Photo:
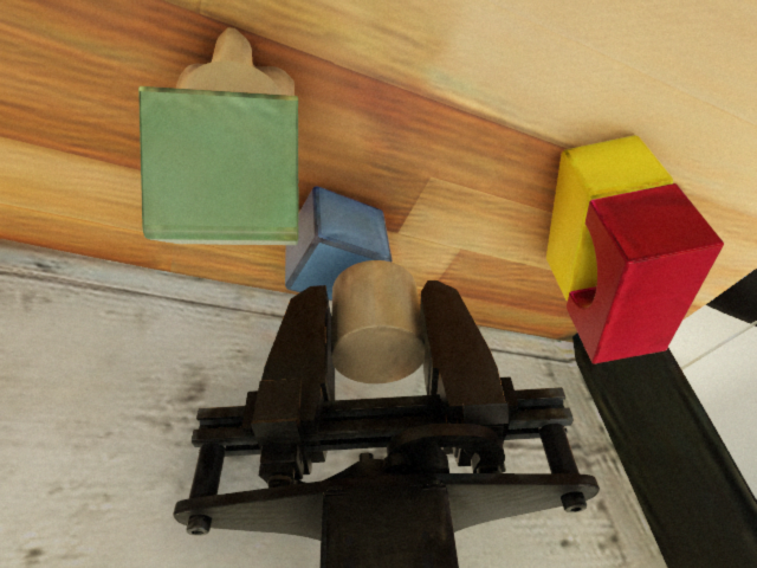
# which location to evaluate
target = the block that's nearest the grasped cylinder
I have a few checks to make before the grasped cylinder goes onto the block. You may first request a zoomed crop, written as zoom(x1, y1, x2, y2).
zoom(250, 130, 510, 390)
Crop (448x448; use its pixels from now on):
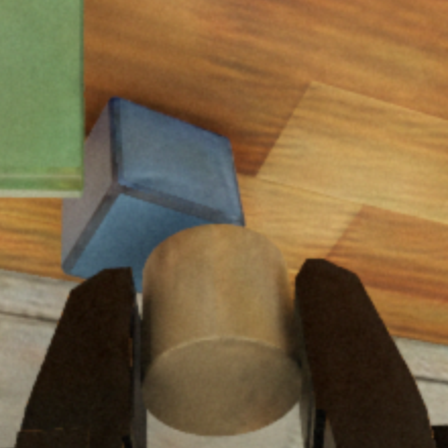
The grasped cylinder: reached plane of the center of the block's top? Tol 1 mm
No
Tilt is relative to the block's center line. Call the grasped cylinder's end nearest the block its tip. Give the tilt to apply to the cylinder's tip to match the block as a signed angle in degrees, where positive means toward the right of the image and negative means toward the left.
-4°
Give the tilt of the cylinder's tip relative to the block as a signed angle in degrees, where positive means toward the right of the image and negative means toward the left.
+4°
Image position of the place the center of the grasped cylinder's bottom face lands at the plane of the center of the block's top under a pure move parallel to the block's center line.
(210, 240)
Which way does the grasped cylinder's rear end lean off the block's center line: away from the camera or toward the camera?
Toward
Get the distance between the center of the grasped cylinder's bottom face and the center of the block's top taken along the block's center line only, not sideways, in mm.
10
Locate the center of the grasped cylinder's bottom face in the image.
(215, 276)
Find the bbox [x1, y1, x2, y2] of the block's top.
[60, 184, 248, 307]
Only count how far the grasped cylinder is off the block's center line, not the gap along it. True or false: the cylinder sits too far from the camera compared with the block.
False
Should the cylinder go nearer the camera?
No
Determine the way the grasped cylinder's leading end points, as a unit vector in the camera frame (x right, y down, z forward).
[-0.05, -0.70, 0.71]
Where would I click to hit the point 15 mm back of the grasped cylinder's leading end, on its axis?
(218, 332)
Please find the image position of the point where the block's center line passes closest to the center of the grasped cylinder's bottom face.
(155, 287)
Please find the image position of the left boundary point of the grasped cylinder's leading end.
(142, 281)
